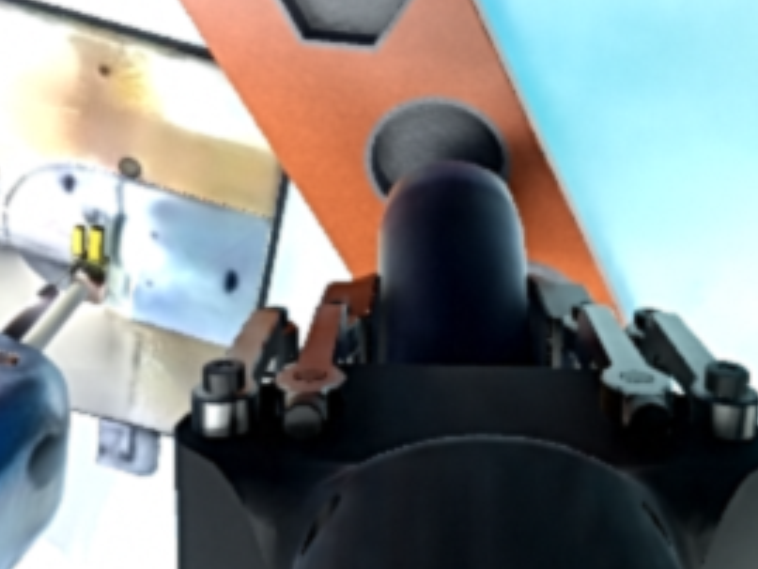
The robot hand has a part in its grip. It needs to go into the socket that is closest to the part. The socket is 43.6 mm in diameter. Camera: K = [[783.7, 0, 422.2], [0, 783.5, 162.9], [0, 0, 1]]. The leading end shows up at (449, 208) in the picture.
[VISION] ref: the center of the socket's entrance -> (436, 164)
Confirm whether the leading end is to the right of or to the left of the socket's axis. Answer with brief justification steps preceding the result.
Leading end at (449, 208), socket at (436, 164)
Gap along the axis ≈ 11.3 mm
Pushed straight in, it lands at (452, 190)
Its miss has a component of 19.8 px to the right
Scale that way ≈ 3.04 px/mm
Offset = 19.8 / 3.04 = 6.5 mm
So: right
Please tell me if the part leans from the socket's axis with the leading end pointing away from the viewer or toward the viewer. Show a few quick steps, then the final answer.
If it were straight, the part would be seen about 32° from end-on
It's seen about 41° from end-on
Its rear end leans 41 - 32 = 9° away from the viewer, so its leading end points toward the viewer
So: toward
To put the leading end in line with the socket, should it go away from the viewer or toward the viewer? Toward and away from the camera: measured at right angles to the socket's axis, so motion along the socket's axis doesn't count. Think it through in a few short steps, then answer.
Leading end at (449, 208), socket at (436, 164)
Gap along the axis ≈ 11.3 mm
Pushed straight in, it lands at (452, 190)
Its miss has a component of 22.8 px away from the viewer
Scale that way ≈ 2.65 px/mm
Offset = 22.8 / 2.65 = 8.6 mm
So: toward
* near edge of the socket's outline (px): (447, 104)
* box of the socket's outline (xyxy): [371, 103, 503, 221]
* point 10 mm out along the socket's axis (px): (433, 179)
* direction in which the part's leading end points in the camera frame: [0.00, -0.61, 0.79]
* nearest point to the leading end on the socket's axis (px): (433, 181)
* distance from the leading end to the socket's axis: 10.8 mm
